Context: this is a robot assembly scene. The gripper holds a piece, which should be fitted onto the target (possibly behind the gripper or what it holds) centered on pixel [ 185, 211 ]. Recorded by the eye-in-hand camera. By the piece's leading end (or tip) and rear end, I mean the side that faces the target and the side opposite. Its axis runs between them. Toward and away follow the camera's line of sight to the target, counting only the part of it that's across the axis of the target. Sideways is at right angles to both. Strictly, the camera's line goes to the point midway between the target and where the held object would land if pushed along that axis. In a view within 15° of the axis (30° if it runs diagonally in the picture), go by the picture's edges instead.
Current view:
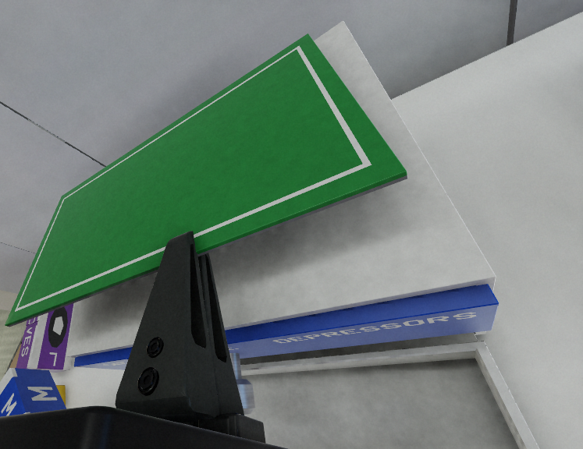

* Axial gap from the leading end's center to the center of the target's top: 33.6 mm
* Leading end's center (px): (149, 193)
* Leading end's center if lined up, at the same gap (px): (151, 190)
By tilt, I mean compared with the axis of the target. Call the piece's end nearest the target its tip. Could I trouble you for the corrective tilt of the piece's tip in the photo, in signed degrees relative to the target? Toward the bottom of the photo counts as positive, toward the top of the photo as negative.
-10.0°
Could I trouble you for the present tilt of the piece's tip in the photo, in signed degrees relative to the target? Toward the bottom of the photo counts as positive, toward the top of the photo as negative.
+10.0°
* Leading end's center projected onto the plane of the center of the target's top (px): (183, 214)
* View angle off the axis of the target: 49.7°
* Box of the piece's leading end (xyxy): [9, 39, 408, 327]
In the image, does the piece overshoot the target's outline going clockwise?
No.
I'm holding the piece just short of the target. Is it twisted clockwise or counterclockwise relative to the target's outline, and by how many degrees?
Counterclockwise, 3.5 degrees.
